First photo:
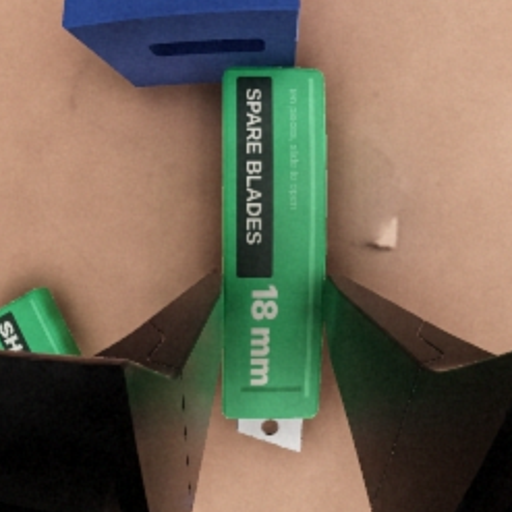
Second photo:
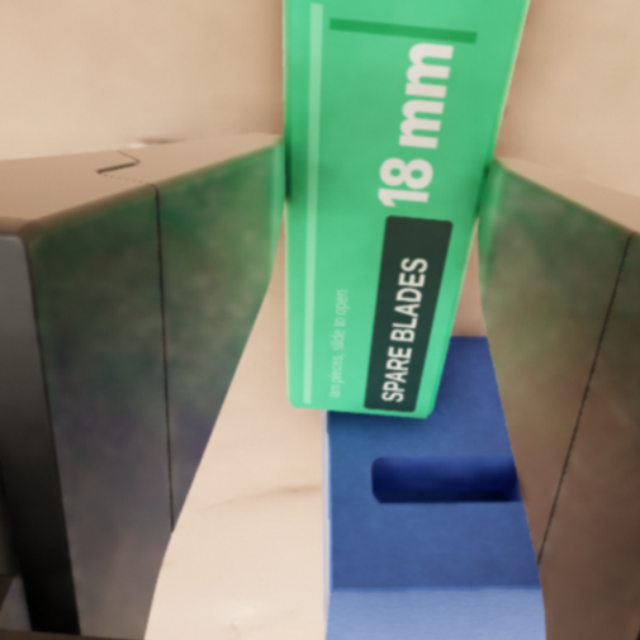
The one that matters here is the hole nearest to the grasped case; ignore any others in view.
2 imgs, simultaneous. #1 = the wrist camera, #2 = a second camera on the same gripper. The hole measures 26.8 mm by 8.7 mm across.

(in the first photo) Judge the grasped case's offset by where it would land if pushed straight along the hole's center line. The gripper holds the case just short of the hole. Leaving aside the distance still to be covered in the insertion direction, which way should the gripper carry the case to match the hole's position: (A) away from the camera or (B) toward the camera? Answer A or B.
B

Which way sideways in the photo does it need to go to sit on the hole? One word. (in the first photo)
left

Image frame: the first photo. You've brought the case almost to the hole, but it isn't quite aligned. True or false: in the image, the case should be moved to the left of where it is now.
True

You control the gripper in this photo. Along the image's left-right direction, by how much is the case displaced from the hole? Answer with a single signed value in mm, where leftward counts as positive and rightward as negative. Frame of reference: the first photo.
-16 mm

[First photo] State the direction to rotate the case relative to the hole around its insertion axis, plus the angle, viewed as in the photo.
counterclockwise, 6°

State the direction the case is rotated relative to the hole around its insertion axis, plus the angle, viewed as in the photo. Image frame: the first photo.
clockwise, 6°

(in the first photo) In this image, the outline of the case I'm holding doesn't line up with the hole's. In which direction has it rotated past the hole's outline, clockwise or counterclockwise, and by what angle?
Clockwise, 6°.
